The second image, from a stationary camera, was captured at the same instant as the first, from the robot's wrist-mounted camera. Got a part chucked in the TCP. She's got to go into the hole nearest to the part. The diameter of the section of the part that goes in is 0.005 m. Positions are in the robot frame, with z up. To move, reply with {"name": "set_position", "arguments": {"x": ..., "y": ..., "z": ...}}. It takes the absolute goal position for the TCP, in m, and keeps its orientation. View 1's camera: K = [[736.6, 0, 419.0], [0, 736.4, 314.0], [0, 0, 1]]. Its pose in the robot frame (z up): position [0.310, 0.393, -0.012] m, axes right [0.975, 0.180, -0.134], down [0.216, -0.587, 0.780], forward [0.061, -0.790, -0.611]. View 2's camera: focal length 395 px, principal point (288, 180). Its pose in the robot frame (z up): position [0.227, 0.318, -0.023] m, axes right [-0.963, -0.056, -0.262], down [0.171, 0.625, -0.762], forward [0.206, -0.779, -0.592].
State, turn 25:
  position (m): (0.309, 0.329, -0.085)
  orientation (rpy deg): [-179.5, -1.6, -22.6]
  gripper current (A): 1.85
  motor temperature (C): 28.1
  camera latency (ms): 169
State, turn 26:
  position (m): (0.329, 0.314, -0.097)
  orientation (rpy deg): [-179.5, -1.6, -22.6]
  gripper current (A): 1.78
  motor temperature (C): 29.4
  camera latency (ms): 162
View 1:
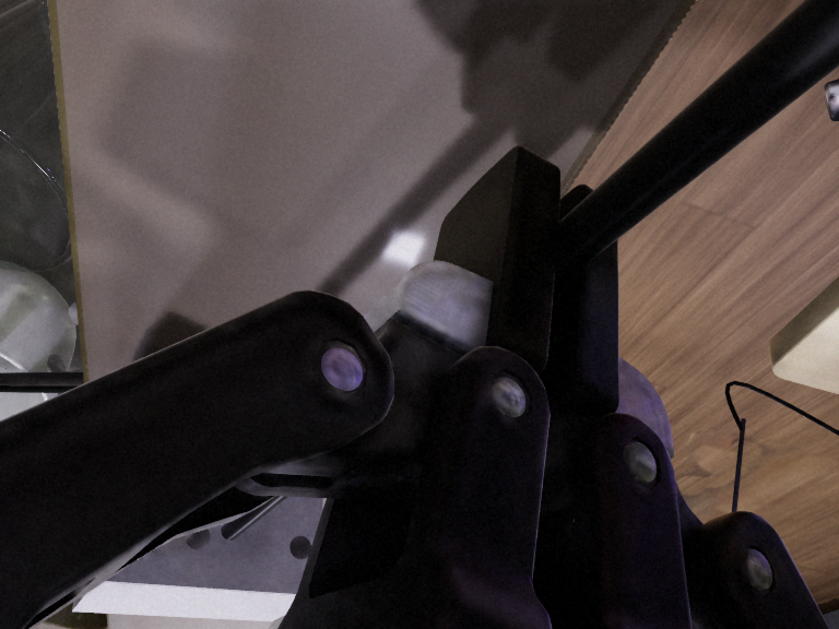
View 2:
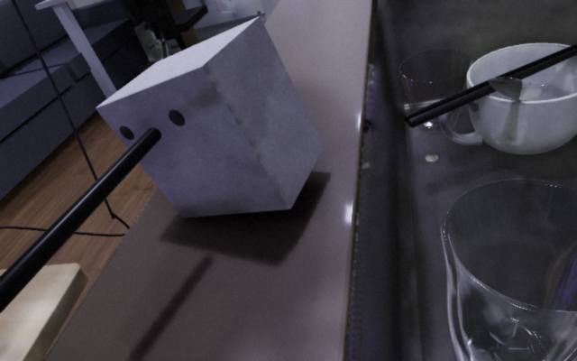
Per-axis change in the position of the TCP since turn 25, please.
(0.020, -0.015, -0.012)
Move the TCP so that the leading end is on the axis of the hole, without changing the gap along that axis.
{"name": "set_position", "arguments": {"x": 0.324, "y": 0.316, "z": -0.095}}
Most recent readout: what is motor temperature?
29.4 C
